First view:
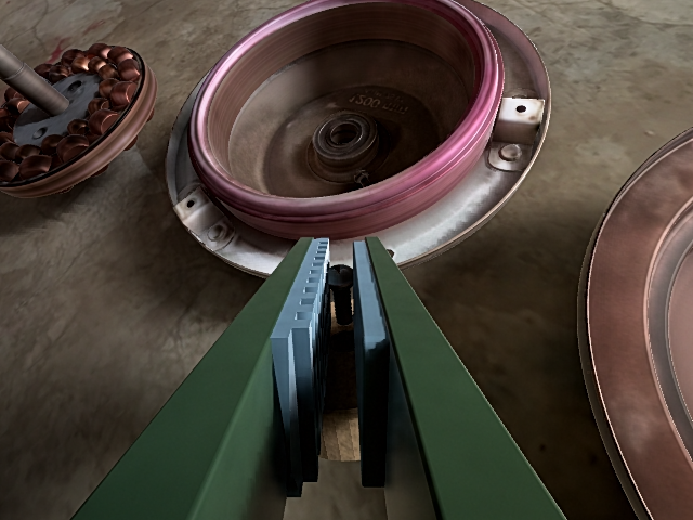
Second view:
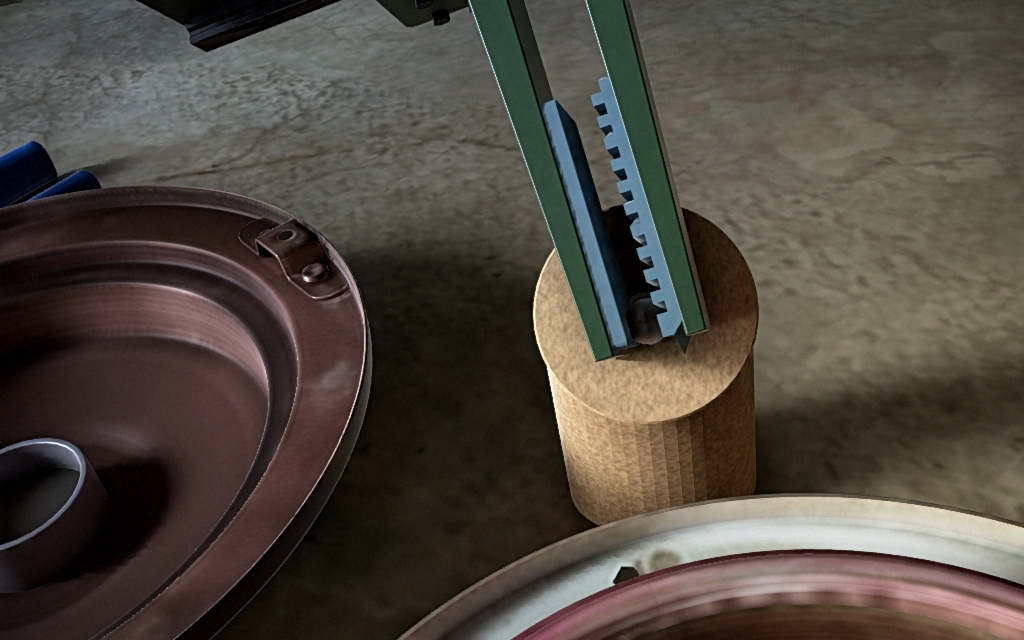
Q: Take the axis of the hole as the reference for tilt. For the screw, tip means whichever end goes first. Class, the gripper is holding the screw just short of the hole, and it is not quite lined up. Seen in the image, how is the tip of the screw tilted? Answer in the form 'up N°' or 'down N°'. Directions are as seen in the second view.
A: down 3.9°
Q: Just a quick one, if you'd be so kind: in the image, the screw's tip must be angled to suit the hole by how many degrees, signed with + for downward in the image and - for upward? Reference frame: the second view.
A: -3.9°
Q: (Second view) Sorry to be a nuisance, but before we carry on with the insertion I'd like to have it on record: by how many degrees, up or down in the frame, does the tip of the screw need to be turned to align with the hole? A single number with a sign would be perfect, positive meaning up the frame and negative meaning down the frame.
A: +3.9°
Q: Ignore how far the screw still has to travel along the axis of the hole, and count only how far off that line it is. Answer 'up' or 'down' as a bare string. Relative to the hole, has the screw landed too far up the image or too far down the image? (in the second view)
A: down
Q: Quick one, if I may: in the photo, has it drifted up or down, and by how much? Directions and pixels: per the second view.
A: Down, 5 mm
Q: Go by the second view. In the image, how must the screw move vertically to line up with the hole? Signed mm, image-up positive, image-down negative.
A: +5 mm
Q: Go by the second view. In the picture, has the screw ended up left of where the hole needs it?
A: No
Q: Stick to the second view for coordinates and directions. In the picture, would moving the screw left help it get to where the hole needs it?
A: Yes
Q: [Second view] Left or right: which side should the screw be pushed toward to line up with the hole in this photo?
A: left
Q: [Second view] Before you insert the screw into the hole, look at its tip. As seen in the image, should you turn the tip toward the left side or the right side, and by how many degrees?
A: The left side, 3.1 degrees
